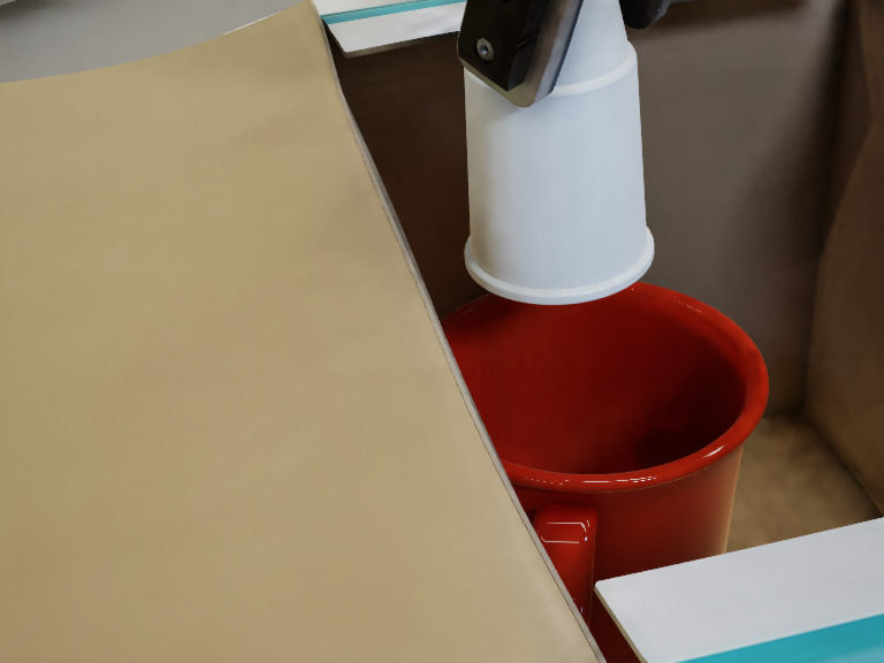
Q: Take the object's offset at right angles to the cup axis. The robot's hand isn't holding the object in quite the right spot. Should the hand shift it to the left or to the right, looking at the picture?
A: It should shift it to the right.
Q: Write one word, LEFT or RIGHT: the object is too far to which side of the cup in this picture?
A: LEFT
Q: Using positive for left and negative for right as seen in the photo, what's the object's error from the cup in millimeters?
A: +6.7 mm
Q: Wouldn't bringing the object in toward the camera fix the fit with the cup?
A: Yes
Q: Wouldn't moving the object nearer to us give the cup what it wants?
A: Yes
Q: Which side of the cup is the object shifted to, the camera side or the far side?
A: The far side, 2.7 mm.
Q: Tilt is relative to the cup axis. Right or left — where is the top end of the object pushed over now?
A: It is pushed over to the left.
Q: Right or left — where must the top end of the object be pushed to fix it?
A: It must be pushed to the right.
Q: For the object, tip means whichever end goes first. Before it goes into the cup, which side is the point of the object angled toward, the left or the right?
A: It's angled toward the right.
